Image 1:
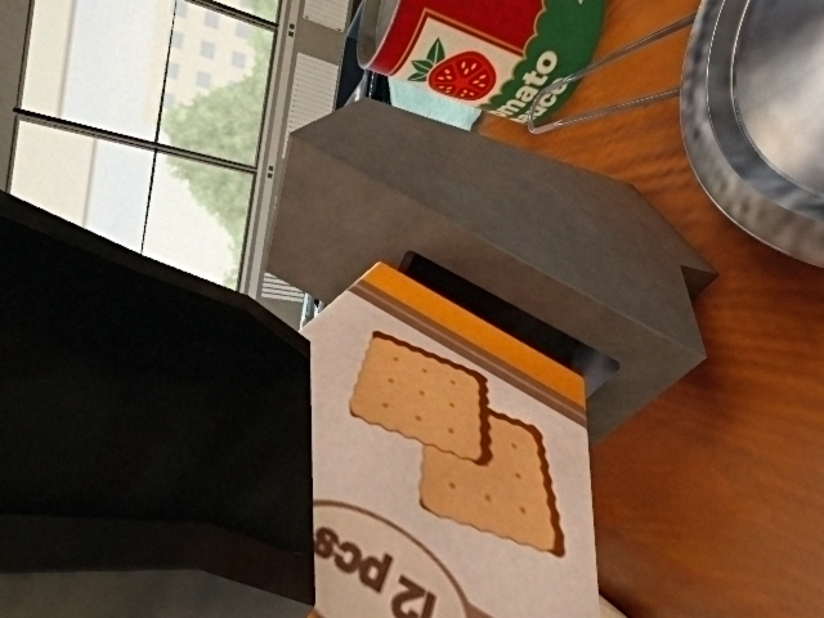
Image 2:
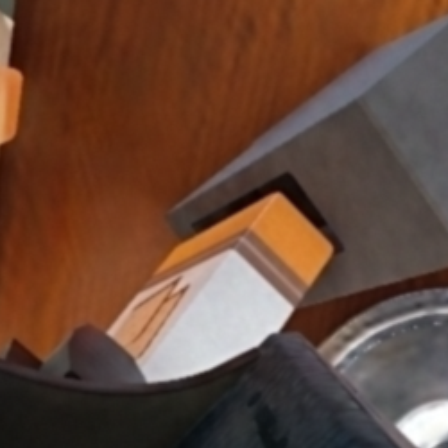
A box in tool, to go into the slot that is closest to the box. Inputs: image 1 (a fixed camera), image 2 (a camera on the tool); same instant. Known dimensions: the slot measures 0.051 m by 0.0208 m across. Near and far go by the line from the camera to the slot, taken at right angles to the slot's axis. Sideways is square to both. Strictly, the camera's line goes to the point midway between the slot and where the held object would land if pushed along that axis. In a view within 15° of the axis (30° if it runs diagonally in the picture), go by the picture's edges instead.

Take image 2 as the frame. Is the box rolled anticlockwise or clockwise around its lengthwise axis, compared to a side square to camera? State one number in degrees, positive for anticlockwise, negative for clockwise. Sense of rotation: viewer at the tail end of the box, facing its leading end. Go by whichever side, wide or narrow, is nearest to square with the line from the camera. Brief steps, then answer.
Across its leading end, its midline runs from (223, 217) to (278, 271)
Square to the camera, that would run from (219, 221) to (282, 268)
So it's rolled about 15° clockwise
=> -15
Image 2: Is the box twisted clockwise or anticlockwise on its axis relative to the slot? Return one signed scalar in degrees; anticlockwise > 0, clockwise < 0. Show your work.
Across its leading end, its midline runs from (223, 217) to (278, 271)
Matched to the slot, that would run from (223, 217) to (278, 271)
So it's rolled about 0°
=> 0
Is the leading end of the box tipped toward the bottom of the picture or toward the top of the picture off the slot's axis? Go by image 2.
up
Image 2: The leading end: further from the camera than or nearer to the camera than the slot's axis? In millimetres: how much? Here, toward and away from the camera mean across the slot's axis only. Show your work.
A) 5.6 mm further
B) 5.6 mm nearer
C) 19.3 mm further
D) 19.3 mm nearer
Image 2: leading end at (251, 245), slot at (260, 236)
Image 1: leading end at (461, 346), slot at (491, 337)
Let g be the gap along the axis, d the offset away from image 2's camera, and s the offset downward in image 2
s ≈ 0.1 mm
In image 2 it looks 2.8 mm out along the axis: 0.87 g + 0.5 d = 2.8
In image 1 it looks -5.5 mm across the axis (right is positive): 0.99 d + 0.12 s = -5.5
Solving: g = 6.4 mm, d = -5.6 mm
=> B
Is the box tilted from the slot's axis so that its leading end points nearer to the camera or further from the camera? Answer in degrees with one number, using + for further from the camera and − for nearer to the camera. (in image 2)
1
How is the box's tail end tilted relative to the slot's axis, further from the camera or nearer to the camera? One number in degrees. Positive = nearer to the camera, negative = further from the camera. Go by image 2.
1
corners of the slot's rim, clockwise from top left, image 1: (407, 248), (624, 364), (566, 417), (377, 314)
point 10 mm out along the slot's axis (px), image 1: (483, 367)
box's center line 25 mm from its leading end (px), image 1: (431, 419)
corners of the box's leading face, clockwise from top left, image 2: (178, 243), (279, 186), (338, 247), (228, 291)
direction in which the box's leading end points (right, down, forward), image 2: [0.52, -0.71, 0.48]
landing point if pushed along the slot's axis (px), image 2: (270, 228)
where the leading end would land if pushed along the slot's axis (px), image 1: (468, 328)
